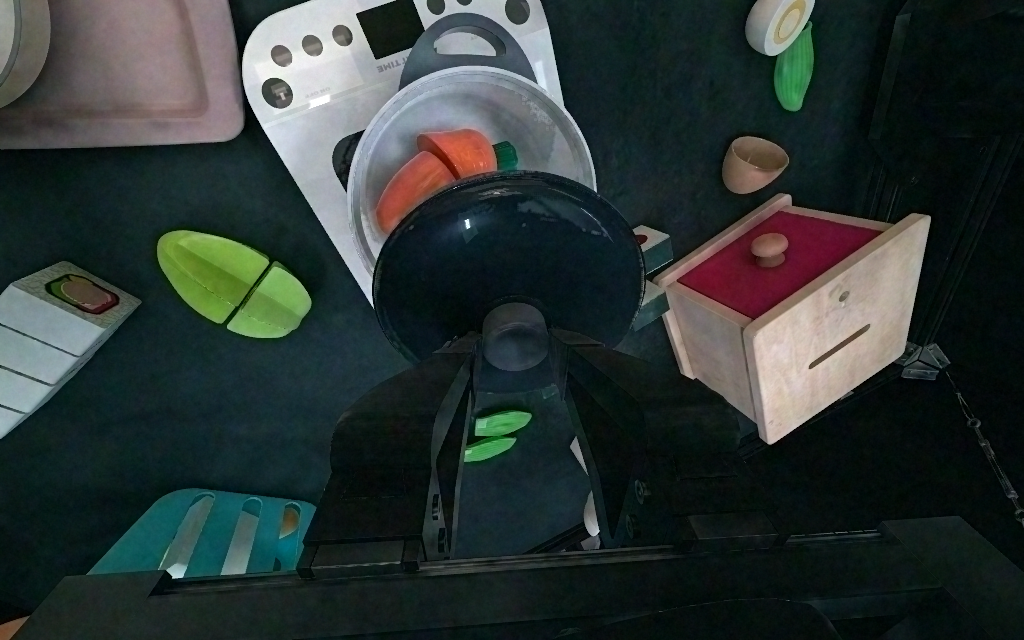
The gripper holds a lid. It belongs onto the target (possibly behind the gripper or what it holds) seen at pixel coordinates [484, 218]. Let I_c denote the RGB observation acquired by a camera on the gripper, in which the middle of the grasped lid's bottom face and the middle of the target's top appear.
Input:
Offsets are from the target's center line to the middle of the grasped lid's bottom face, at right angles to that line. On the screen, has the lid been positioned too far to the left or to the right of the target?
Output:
It has been positioned too far to the right.
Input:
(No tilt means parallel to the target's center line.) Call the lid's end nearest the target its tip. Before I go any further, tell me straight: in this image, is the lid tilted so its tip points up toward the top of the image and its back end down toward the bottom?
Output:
Yes
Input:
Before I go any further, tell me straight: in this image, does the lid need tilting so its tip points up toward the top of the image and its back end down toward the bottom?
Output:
No
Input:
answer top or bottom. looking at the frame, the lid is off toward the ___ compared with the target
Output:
bottom
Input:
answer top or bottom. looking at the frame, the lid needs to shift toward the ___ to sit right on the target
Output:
top
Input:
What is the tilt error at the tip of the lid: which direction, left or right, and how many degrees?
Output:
Right, 13°
